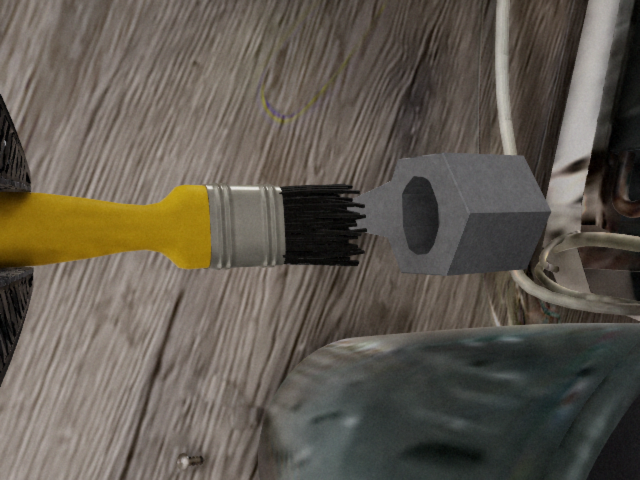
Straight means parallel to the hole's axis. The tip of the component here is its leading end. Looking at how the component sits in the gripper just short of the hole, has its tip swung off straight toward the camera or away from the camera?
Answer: Its tip has swung 2° away from the camera.
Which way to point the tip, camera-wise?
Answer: Toward the camera.
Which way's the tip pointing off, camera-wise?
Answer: Away from the camera.
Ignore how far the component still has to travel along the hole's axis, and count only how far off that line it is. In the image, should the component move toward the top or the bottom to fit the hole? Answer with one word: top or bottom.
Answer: top
